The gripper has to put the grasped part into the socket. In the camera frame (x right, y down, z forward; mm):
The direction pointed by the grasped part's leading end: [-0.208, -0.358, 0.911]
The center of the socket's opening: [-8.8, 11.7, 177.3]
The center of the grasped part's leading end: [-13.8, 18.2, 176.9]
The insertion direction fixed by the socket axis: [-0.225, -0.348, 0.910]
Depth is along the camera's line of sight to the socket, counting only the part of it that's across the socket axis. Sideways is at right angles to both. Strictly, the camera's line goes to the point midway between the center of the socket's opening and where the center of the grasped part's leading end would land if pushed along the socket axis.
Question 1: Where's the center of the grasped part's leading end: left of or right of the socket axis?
left
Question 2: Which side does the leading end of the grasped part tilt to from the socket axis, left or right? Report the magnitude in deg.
1 deg right
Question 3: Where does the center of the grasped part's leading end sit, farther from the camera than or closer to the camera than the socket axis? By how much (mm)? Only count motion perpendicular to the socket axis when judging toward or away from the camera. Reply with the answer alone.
3.9 mm farther
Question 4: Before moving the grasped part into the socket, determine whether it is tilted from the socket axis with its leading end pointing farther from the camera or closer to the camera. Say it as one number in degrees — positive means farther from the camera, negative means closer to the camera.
0
